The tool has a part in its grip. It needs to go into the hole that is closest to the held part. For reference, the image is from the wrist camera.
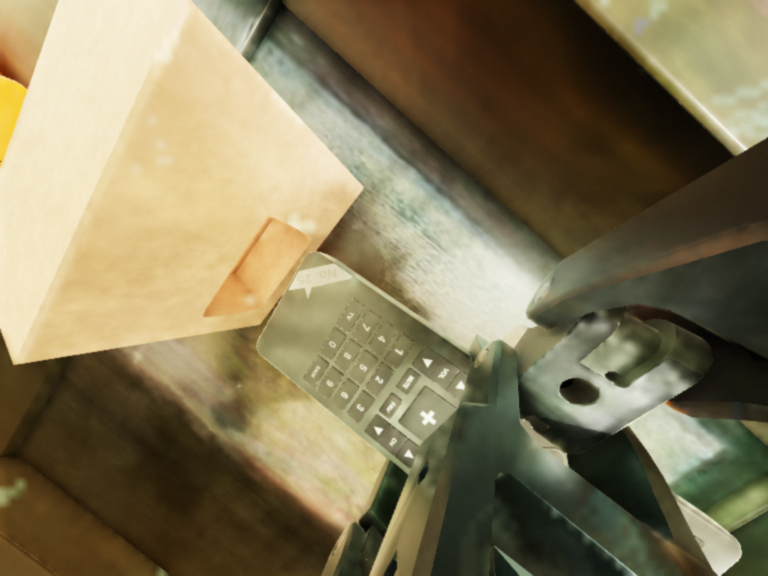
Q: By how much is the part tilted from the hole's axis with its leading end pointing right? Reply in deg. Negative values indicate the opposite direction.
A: -11
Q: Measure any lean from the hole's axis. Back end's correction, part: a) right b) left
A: b
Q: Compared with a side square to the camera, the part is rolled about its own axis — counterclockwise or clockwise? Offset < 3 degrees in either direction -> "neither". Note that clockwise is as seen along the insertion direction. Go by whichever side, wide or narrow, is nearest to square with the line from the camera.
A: Counterclockwise
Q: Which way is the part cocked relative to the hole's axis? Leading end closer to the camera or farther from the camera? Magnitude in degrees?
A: 1 degree closer
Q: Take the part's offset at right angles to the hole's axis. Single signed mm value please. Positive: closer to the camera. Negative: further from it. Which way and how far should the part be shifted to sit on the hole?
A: 5.6
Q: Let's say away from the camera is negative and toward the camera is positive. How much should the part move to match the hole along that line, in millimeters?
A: +5.6 mm
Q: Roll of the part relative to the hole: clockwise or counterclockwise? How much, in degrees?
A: 1 degree clockwise
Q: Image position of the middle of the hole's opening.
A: (262, 273)
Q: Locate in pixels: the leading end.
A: (297, 297)
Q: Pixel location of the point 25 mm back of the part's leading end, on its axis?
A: (339, 328)
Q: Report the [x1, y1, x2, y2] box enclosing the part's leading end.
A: [255, 250, 331, 343]
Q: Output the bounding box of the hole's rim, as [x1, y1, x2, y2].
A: [203, 219, 309, 317]
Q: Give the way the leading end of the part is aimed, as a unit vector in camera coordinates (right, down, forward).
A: [-0.82, -0.55, 0.16]
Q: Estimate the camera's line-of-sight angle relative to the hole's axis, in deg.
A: 54
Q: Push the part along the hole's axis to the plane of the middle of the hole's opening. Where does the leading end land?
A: (276, 272)
